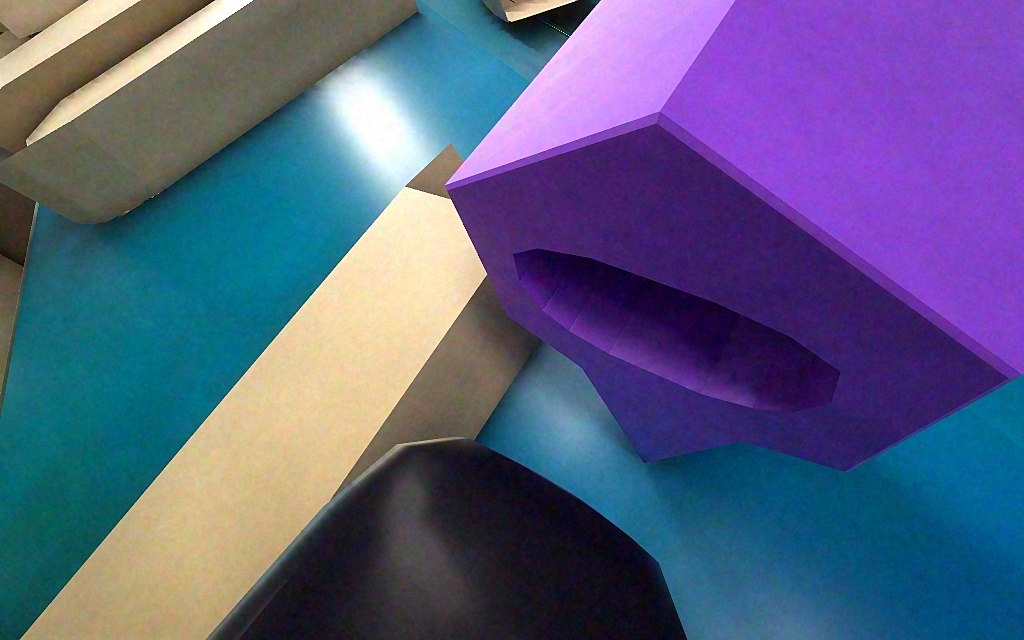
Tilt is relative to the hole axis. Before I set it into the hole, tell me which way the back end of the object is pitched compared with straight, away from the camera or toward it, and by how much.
Toward the camera by 14°

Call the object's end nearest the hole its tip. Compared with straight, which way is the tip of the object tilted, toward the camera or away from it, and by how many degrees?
Away from the camera, 14°

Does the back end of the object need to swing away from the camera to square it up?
Yes
